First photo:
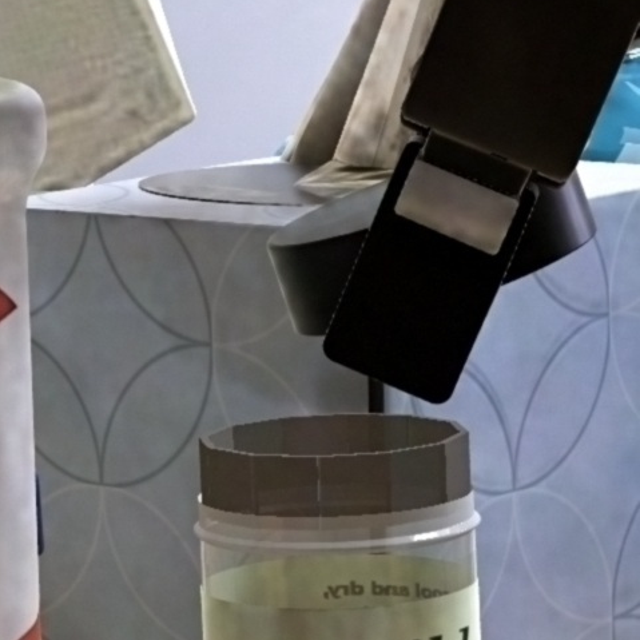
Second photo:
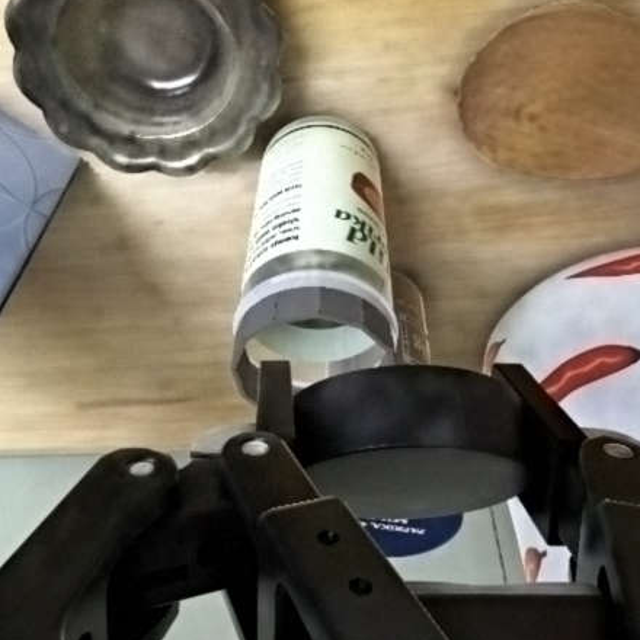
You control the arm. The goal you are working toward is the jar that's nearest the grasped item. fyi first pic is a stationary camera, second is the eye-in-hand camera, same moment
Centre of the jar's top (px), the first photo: (333, 434)
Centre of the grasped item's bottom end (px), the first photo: (445, 279)
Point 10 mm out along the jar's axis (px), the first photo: (330, 375)
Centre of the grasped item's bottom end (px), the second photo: (398, 414)
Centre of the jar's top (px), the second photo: (313, 374)
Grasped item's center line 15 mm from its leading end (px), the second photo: (406, 486)
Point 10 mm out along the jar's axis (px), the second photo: (313, 404)
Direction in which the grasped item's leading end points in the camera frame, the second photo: [0.00, -0.78, 0.63]
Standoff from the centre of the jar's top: 28 mm
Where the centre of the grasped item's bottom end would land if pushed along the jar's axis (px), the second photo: (389, 322)
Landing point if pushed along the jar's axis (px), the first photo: (451, 449)
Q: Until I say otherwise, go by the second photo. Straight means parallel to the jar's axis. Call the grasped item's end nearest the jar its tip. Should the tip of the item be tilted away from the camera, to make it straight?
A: Yes
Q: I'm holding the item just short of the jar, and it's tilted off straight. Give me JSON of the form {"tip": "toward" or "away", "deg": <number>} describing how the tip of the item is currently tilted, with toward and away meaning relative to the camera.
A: {"tip": "toward", "deg": 16.7}
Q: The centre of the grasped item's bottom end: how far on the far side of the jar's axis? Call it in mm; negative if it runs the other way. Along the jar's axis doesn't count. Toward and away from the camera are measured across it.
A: -19
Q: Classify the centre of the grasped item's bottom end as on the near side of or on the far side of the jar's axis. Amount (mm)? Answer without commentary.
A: Near side, 19 mm
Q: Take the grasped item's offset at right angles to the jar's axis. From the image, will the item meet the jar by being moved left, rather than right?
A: Yes
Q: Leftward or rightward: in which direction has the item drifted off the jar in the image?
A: Rightward
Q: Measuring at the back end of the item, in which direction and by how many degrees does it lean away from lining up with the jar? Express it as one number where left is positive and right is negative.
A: -2.0°
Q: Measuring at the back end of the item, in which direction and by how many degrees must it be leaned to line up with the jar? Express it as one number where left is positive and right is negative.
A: +2.0°
